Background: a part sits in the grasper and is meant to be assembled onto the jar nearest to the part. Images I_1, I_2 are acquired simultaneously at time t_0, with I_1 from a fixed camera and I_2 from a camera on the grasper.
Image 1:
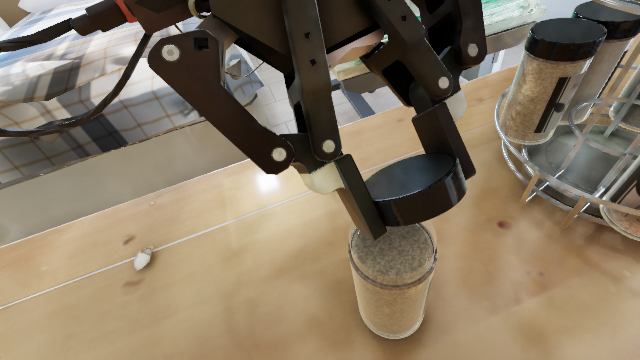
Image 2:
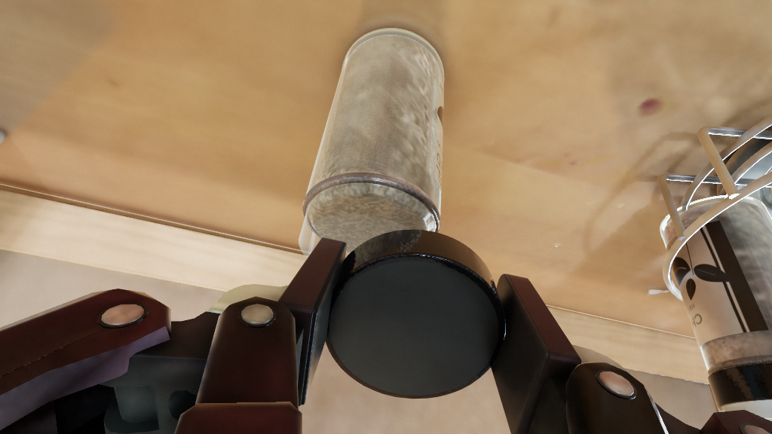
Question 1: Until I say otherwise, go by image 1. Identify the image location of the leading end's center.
(414, 198)
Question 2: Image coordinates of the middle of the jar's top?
(391, 234)
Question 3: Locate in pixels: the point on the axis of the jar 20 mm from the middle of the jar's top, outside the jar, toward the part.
(391, 209)
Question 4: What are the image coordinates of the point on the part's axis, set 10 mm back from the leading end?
(406, 179)
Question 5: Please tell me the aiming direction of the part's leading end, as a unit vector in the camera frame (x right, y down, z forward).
[0.42, 0.87, 0.26]
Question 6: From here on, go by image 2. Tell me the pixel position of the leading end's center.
(412, 302)
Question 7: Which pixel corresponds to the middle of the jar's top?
(366, 254)
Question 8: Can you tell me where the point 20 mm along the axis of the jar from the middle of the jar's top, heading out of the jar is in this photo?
(355, 319)
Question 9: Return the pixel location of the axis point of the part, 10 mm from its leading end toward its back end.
(412, 327)
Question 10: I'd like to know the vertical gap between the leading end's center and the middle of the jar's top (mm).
14.0
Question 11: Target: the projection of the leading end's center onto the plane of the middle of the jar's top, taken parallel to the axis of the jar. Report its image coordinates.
(415, 257)
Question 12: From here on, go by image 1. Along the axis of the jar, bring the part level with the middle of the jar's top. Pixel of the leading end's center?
(412, 216)
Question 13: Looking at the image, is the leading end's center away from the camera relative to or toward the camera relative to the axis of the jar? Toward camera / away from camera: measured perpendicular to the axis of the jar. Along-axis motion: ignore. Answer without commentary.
away
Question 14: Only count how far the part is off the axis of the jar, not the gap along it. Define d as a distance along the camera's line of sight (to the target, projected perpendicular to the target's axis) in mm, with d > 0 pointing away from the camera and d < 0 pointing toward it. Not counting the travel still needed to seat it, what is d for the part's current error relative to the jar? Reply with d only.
11.5
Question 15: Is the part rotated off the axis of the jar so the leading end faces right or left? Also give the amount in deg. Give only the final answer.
22° right
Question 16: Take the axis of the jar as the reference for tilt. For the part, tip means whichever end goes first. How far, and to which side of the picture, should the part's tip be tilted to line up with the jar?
22° to the left
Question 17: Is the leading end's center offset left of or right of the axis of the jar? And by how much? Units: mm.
9.2 mm right
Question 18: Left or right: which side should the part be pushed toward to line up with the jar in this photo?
left
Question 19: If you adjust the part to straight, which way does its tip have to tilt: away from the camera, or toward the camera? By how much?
Away from the camera, 24 degrees
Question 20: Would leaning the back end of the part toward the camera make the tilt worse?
No
